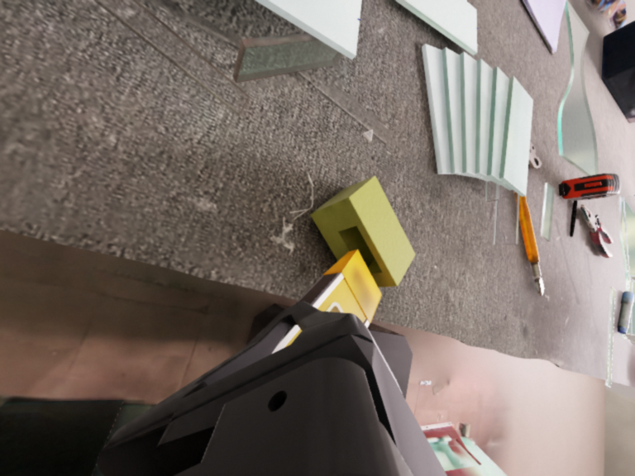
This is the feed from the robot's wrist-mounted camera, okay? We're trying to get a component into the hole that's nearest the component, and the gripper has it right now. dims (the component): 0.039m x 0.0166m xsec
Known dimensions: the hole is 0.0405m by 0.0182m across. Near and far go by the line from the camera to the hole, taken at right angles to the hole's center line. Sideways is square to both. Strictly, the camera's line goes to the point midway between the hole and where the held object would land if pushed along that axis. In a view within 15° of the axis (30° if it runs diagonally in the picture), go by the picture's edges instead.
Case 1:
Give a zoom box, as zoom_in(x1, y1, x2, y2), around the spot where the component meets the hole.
zoom_in(310, 170, 460, 320)
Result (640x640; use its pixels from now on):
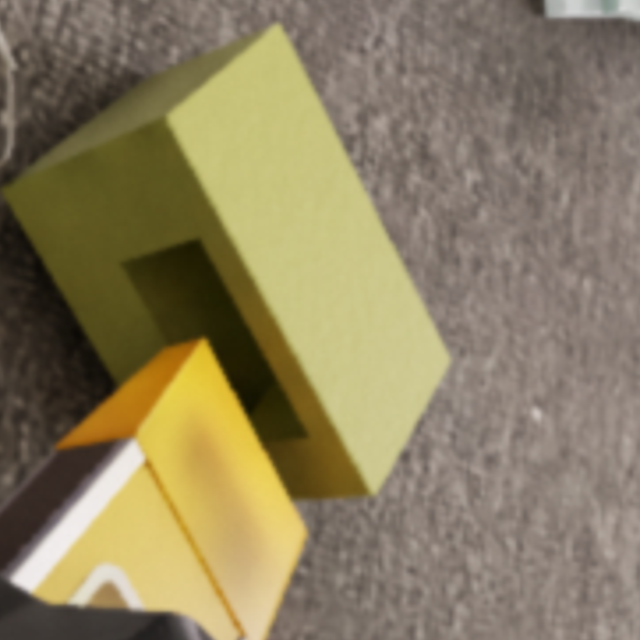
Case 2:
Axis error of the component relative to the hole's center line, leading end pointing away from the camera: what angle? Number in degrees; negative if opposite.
4
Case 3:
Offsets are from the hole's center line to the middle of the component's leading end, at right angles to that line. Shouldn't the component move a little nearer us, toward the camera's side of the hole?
Yes
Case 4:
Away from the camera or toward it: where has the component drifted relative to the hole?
Away from it
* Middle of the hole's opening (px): (213, 349)
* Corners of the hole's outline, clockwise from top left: (120, 262), (199, 237), (310, 437), (226, 447)
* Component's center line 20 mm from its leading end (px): (184, 510)
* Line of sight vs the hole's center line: 45 degrees
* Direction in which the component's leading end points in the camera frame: [0.56, -0.45, 0.69]
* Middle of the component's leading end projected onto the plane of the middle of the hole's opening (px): (261, 407)
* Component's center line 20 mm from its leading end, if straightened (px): (181, 516)
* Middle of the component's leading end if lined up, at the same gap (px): (188, 378)
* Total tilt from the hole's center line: 4 degrees
